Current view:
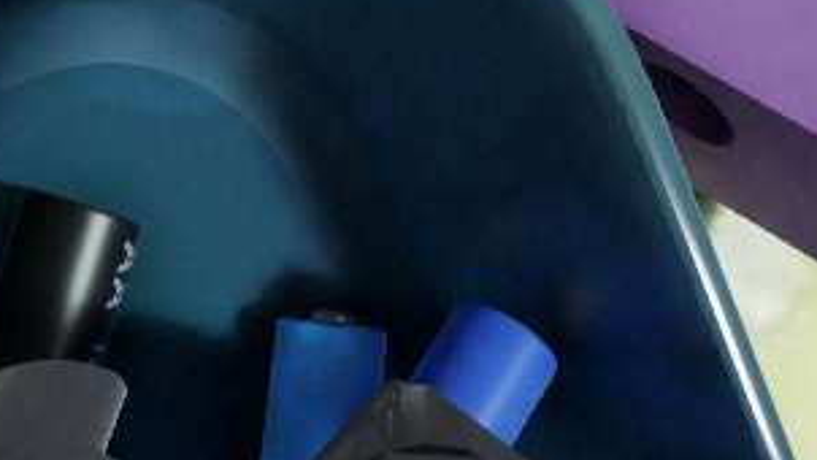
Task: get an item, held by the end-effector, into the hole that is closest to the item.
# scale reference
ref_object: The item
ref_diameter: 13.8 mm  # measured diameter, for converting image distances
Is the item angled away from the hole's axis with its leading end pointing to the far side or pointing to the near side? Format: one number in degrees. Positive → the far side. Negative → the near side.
11
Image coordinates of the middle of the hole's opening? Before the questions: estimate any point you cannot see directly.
[682, 104]
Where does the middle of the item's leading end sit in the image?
[513, 327]
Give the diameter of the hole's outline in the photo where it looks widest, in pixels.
127 px
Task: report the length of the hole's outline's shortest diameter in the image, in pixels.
43 px
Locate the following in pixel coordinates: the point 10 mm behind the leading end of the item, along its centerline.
[470, 396]
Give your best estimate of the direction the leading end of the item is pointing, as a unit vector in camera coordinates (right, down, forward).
[0.48, -0.82, 0.30]
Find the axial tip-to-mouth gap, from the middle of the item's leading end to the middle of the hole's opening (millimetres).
33.0 mm
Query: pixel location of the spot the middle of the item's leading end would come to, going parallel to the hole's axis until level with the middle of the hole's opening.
[676, 108]
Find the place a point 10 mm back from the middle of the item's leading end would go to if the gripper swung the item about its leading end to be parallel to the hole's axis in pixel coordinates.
[462, 395]
